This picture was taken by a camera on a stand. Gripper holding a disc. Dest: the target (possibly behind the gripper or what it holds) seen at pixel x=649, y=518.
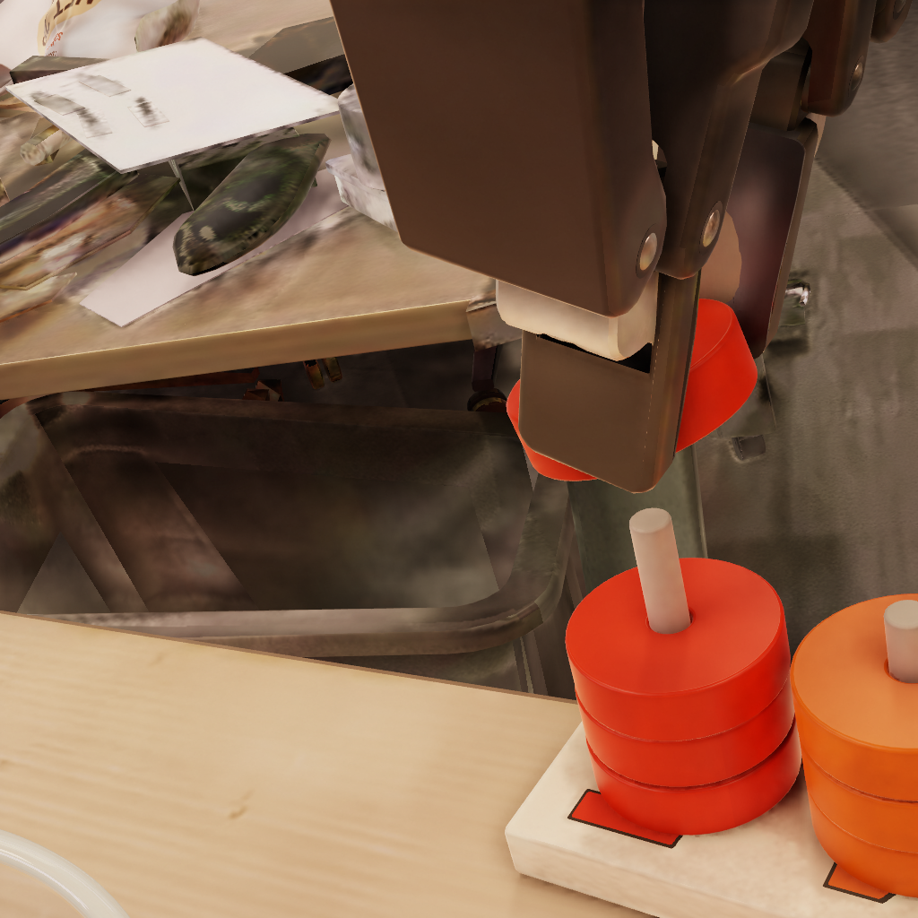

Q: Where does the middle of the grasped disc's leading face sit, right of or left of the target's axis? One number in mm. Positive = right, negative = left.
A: 2
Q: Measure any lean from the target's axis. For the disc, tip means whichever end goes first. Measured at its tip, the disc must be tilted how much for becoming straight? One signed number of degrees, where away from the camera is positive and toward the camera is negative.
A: +7°
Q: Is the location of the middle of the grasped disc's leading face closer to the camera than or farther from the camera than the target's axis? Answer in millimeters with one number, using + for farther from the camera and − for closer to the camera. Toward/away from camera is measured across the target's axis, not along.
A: -3
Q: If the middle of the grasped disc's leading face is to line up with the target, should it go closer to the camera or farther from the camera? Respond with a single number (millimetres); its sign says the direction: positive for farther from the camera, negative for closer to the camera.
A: 3
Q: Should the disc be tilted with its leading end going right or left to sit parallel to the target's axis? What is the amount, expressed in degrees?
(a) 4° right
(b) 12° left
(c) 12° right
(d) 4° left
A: b
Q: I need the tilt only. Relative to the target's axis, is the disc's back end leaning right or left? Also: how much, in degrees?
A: 12° left
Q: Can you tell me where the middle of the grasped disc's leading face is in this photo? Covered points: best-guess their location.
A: [642, 415]
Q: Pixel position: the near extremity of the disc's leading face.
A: [649, 466]
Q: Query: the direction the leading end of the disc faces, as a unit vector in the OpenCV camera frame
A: [0.42, 0.84, 0.35]
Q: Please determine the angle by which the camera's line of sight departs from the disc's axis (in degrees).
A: 68
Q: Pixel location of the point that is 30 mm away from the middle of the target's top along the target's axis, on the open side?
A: [617, 355]
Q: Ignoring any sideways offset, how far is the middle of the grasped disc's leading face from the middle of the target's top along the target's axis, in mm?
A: 21 mm
